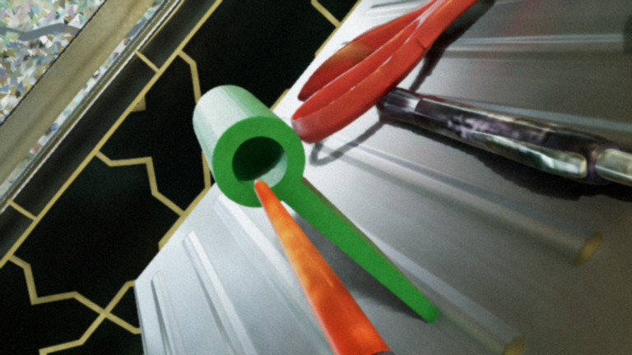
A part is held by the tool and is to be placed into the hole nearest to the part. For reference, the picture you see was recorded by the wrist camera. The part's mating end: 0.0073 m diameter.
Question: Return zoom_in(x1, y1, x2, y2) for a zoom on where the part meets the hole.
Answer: zoom_in(150, 130, 330, 310)
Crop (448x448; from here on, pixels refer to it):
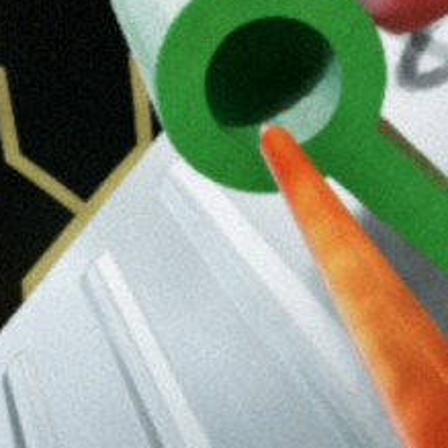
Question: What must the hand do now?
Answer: Tilt the part's rear end 11.0 deg left and 21.3 deg up in the image, pivoting on its leading end. Move the part 2.8 mm up in the image. Then slide it straight in.
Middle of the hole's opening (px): [274, 84]
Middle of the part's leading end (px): [262, 121]
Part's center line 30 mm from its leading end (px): [417, 371]
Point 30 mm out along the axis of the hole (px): [359, 201]
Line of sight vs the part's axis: 43.7 deg
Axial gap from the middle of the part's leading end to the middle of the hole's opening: 1.4 mm
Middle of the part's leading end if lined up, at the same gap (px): [277, 88]
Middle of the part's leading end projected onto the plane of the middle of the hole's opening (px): [259, 116]
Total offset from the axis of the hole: 3.1 mm
